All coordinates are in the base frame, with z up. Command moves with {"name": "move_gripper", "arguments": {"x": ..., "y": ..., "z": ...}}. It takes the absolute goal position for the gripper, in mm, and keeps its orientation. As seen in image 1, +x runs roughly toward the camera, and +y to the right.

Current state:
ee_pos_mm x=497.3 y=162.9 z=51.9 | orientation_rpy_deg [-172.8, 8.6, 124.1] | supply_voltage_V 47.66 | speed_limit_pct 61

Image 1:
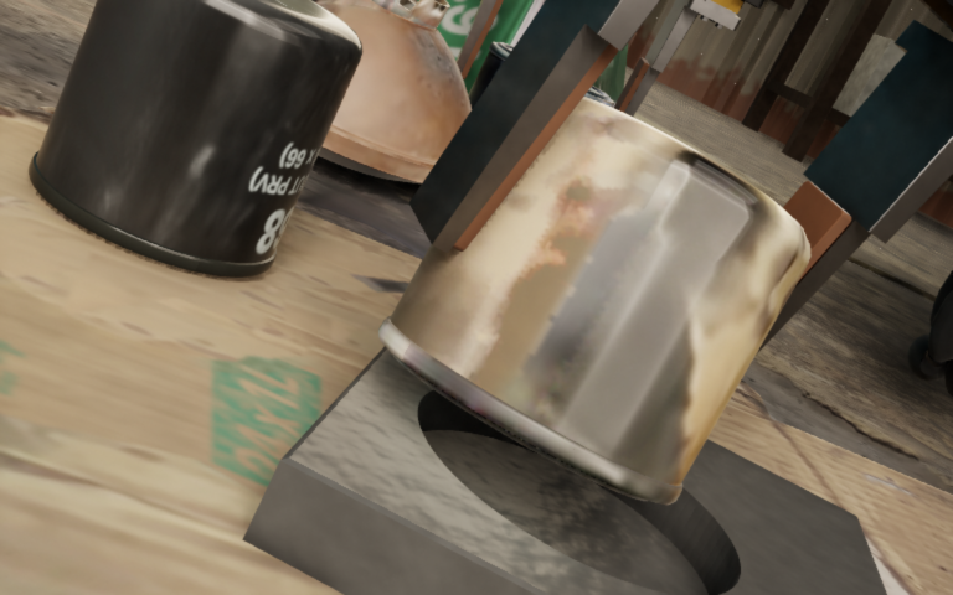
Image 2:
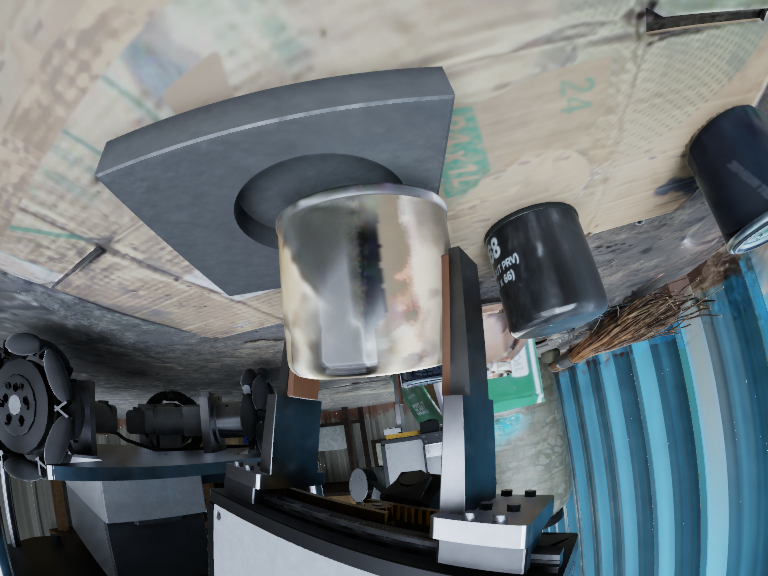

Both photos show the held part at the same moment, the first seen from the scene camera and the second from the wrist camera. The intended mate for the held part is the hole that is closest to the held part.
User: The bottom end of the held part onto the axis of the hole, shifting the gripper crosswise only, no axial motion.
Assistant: {"name": "move_gripper", "arguments": {"x": 494.3, "y": 179.2, "z": 51.9}}
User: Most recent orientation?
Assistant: [-172.8, 8.6, 124.1]
